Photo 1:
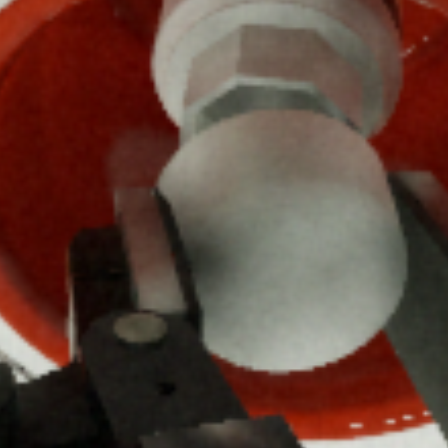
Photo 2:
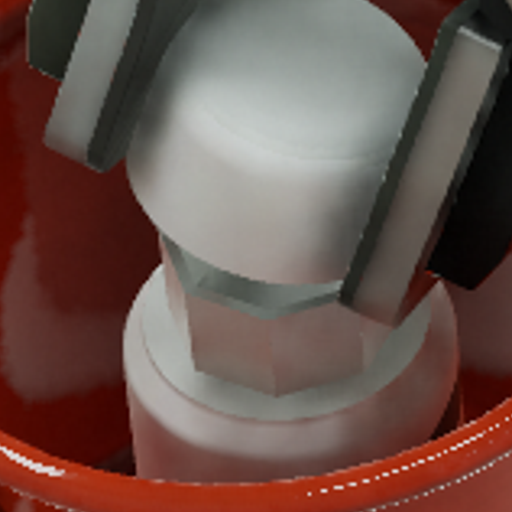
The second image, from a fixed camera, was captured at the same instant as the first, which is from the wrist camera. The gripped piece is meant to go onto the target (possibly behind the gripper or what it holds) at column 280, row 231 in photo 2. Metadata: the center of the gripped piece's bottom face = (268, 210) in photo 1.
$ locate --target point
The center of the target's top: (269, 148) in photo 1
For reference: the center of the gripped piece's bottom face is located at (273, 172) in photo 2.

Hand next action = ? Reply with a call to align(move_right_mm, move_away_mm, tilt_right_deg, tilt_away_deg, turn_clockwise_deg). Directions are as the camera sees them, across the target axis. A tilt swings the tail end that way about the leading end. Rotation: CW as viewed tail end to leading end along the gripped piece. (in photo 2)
align(0.1, 1.6, -16, 2, 0)
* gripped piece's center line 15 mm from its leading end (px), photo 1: (292, 284)
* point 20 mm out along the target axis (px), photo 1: (258, 251)
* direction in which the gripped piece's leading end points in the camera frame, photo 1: [-0.06, -0.46, 0.88]
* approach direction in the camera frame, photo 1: [0.19, -0.56, 0.81]
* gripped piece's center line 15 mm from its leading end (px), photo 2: (301, 73)
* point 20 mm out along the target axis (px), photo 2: (266, 99)
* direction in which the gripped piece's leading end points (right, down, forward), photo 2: [-0.24, 0.70, 0.68]
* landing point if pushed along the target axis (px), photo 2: (280, 242)
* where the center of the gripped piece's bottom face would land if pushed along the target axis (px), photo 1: (274, 156)
